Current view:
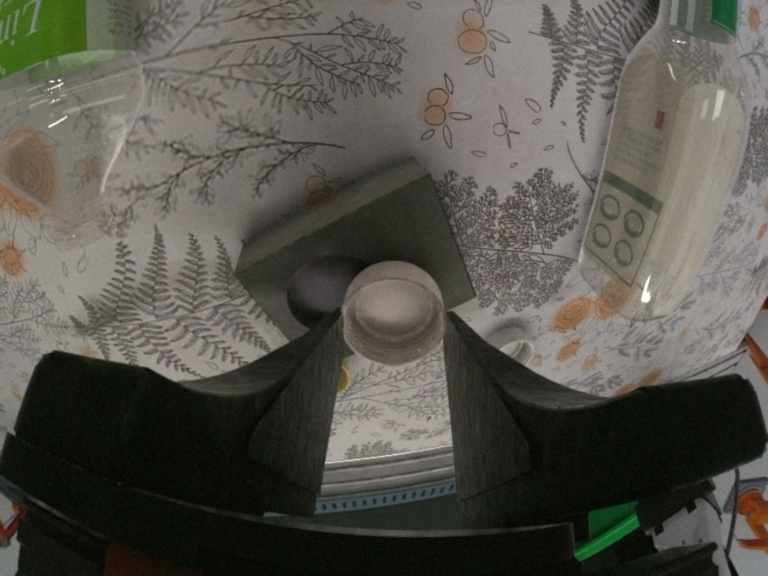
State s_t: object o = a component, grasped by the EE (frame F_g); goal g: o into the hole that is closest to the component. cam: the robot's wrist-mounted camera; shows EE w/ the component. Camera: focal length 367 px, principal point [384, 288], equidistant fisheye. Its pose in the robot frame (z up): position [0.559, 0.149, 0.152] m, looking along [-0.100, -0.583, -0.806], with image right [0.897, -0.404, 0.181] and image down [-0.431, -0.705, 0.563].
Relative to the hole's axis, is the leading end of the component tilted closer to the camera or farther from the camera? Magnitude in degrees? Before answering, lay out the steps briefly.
Leading end at [393, 303]
10 mm back along its center line: [393, 316]
If it were straight, that would be at [398, 318]
The difference has a component of 3.3 px closer to the camera
At about 1.93 px/mm, that's 3.3 / 1.93 = 1.7 mm
Its tail end leans asin(1.7 / 10) = 10° that way, so its leading end points farther from the camera
Answer: 10° farther
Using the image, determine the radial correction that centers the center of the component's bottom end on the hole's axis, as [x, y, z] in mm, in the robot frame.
[-21.0, 10.6, 0.0]
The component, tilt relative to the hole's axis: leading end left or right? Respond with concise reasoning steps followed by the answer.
Leading end at [393, 303]
10 mm back along its center line: [393, 316]
If it were straight, that would be at [398, 318]
The difference has a component of 5.0 px left
At about 2.55 px/mm, that's 5.0 / 2.55 = 2.0 mm
Its tail end leans asin(2.0 / 10) = 12° that way, so its leading end points right
Answer: right
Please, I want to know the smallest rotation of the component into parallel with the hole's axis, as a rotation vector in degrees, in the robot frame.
[12, 8, 0]
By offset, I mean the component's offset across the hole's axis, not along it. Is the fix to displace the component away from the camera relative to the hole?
No
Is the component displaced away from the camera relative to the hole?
Yes
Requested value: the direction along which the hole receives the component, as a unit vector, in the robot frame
[0.00, 0.00, -1.00]
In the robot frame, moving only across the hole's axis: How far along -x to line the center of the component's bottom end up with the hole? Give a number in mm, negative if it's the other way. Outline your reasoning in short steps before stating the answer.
Move right ≈ -23.1 mm, along [0.96, -0.27, 0.00]
Move farther from the camera ≈ -4.6 mm, along [-0.27, -0.96, 0.00]
x: -23.1 × 0.96 + -4.6 × -0.27 = -20.9 mm
Answer: 20.9
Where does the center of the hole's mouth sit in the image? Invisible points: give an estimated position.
[335, 297]
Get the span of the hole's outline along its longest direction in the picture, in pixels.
97
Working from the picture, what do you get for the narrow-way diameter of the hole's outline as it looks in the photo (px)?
78
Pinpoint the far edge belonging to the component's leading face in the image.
[399, 342]
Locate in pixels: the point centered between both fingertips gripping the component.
[393, 304]
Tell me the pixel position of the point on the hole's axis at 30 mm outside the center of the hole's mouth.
[341, 346]
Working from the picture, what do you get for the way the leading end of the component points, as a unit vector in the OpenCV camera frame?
[0.04, -0.45, 0.89]
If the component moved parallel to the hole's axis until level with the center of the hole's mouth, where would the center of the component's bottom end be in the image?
[390, 293]
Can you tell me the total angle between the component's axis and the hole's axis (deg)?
15
